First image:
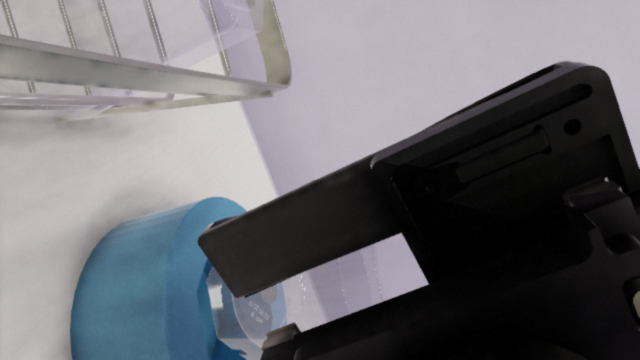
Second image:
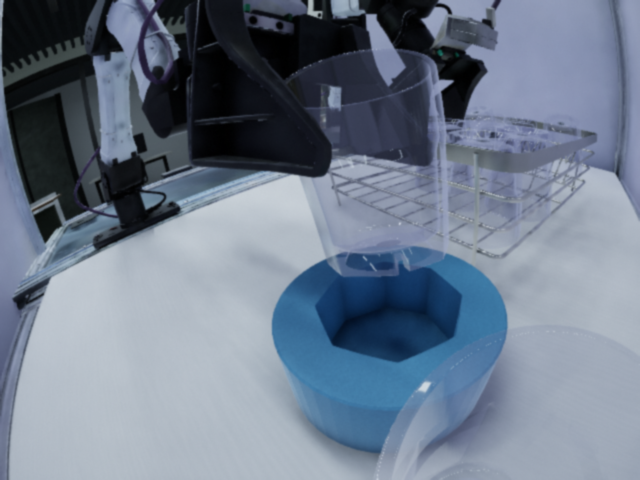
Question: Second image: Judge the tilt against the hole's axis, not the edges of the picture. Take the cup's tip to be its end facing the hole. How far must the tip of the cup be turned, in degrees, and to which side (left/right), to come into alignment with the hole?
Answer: 7 degrees, left
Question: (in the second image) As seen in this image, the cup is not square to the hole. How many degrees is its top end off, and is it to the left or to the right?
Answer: 7 degrees, to the left
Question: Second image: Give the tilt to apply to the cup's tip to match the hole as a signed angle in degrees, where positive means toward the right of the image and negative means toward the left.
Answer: -7°
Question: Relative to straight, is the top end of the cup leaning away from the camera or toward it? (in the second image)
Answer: It leans 14 degrees away from the camera.
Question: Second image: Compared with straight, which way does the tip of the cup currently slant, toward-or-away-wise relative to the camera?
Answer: Toward the camera
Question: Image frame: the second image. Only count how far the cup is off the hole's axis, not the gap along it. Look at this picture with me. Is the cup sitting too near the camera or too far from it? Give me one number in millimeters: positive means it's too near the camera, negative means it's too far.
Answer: -16.1 mm
